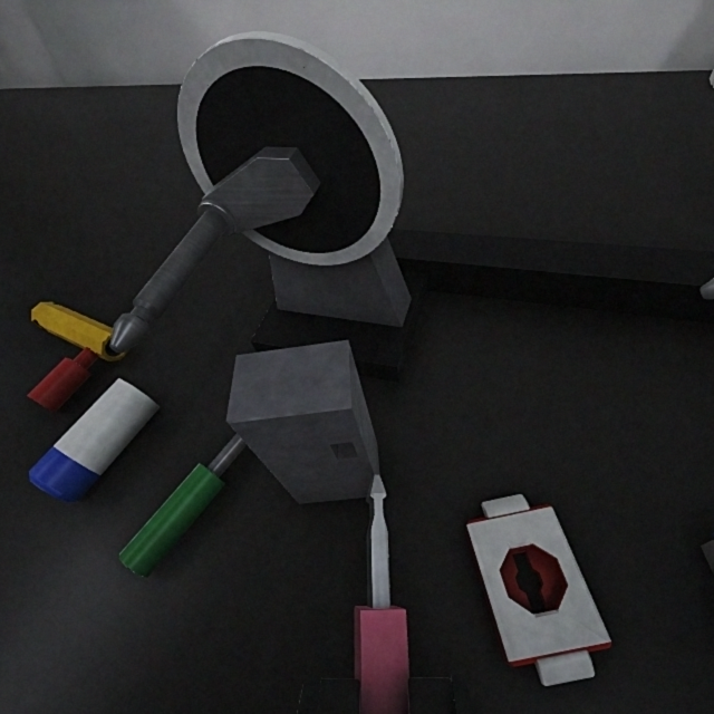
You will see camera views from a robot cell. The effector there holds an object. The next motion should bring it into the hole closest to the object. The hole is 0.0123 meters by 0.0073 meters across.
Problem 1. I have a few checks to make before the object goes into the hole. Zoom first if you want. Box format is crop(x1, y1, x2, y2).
crop(260, 400, 480, 620)
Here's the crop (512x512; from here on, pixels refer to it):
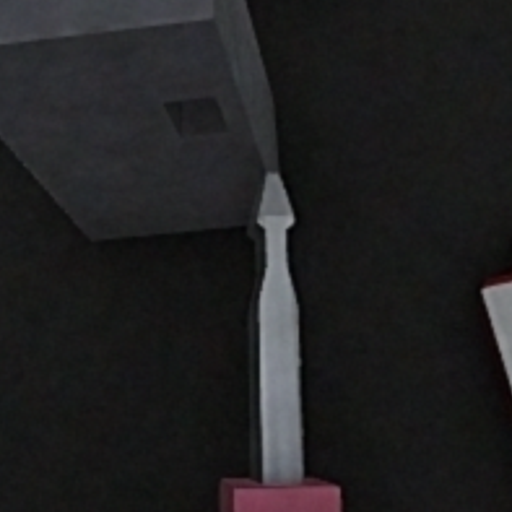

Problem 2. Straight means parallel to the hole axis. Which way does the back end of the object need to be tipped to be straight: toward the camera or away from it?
The back end needs to be tipped toward the camera.

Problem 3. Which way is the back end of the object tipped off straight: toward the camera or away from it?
The back end is tipped away from the camera.

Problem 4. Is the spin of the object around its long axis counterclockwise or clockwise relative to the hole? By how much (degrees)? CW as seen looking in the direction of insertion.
15° clockwise

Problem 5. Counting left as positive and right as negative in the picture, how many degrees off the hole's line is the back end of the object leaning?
3°

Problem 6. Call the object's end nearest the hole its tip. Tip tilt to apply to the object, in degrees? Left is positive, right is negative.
+3°

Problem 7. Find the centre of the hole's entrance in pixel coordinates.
(196, 117)

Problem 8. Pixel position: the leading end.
(268, 177)

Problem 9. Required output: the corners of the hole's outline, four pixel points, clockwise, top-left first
(162, 102), (215, 96), (229, 132), (179, 137)

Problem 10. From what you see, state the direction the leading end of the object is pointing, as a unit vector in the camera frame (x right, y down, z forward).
[0.00, -0.88, 0.47]

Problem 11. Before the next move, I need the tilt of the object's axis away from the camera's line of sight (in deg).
78

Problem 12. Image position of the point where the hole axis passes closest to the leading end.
(199, 182)

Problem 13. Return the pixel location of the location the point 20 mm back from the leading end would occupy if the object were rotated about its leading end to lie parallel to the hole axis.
(281, 335)

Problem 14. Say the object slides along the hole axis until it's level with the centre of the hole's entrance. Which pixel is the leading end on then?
(263, 112)

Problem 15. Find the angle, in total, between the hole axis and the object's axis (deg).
9
